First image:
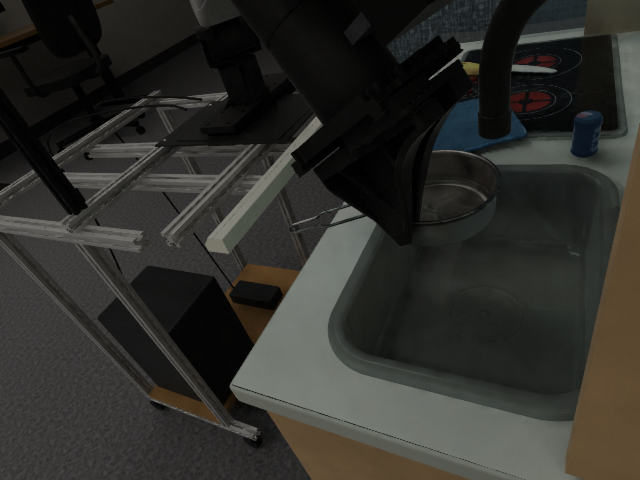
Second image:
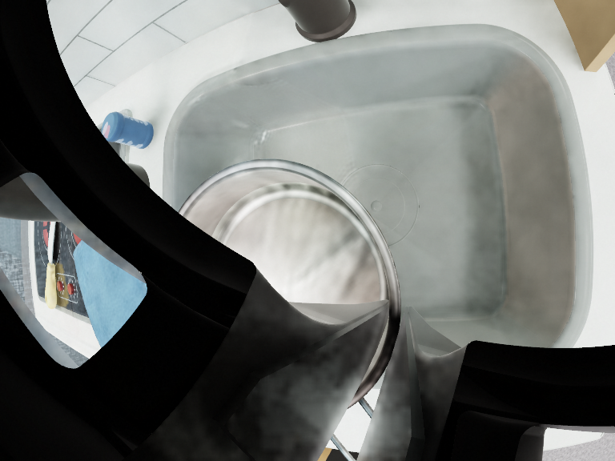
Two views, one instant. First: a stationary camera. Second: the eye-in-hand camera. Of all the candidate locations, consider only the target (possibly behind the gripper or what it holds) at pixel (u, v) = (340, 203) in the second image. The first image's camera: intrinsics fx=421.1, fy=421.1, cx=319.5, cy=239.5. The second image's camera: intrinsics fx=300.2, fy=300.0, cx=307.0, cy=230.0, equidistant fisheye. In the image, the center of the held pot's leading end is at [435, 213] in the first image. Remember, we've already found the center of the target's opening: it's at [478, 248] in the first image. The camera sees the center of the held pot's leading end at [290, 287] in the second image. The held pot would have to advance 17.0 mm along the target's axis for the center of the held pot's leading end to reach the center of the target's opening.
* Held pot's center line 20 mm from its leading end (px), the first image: [433, 193]
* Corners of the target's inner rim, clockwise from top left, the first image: [413, 168], [603, 169], [612, 412], [325, 345]
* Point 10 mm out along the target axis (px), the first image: [478, 238]
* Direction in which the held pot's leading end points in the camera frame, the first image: [0.26, 0.76, 0.60]
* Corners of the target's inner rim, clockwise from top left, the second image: [174, 103], [536, 32], [567, 366], [180, 342]
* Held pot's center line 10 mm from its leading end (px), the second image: [280, 291]
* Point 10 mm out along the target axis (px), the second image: [333, 201]
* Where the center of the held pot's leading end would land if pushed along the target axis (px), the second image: [306, 281]
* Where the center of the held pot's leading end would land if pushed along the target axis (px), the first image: [437, 229]
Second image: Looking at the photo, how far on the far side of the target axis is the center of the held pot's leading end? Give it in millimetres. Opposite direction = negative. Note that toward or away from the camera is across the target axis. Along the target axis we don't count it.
22
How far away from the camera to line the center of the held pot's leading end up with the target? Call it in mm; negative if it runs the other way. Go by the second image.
-22
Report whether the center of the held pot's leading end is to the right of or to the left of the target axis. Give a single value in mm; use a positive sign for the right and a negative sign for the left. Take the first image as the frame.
-31
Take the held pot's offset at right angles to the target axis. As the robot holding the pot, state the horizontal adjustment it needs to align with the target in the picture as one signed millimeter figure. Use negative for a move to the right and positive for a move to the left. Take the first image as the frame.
-31 mm
